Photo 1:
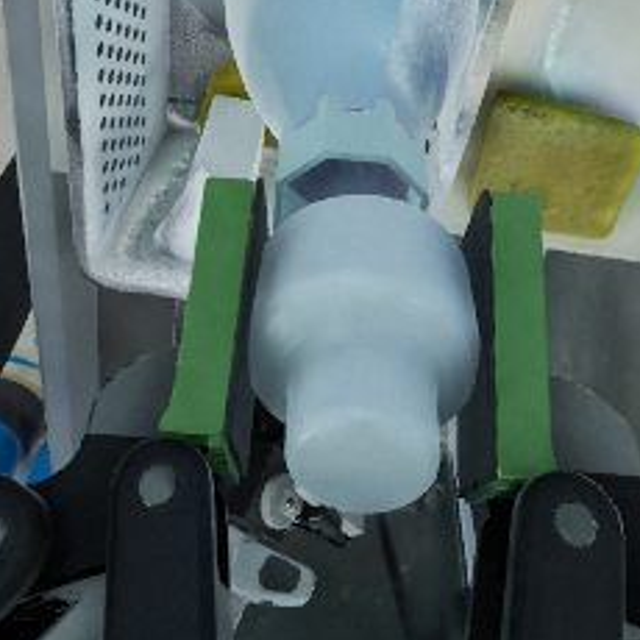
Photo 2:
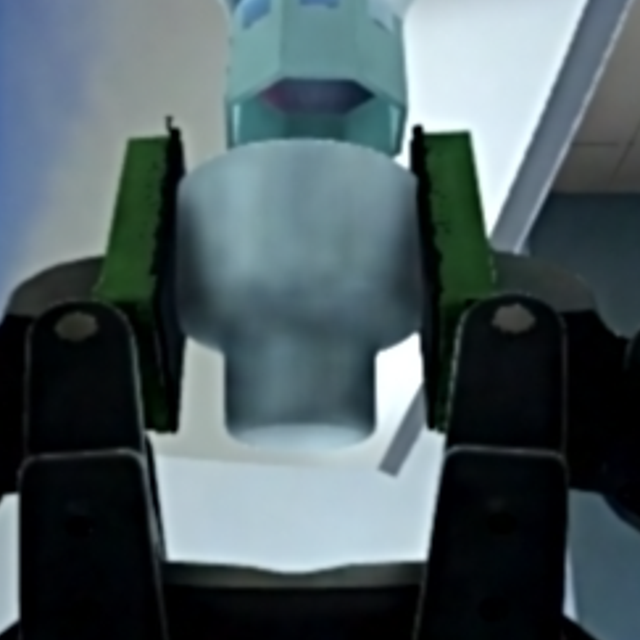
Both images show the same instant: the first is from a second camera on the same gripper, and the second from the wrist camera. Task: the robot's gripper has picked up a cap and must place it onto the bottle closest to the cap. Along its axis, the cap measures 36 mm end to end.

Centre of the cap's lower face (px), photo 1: (360, 278)
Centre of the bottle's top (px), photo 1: (349, 214)
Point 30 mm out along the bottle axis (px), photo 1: (348, 353)
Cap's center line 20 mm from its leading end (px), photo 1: (361, 369)
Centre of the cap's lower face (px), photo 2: (299, 194)
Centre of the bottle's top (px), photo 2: (315, 130)
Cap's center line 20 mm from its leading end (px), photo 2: (300, 325)
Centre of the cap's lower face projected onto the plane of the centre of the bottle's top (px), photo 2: (301, 122)
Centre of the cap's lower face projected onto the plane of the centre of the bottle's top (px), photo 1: (360, 223)
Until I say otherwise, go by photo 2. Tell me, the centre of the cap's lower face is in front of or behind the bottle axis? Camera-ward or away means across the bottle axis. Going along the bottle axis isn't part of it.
In front
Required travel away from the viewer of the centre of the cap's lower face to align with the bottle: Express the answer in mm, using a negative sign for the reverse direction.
2
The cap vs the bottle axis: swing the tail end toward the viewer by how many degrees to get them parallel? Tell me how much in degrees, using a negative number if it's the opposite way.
8
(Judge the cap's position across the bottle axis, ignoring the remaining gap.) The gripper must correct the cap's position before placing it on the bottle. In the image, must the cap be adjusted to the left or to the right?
To the right
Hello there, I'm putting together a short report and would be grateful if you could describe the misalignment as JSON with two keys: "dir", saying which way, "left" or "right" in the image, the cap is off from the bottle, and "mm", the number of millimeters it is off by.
{"dir": "left", "mm": 2}
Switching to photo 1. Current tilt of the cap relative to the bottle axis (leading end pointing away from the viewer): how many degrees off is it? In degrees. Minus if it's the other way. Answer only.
8
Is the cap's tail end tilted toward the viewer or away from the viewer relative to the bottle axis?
Toward
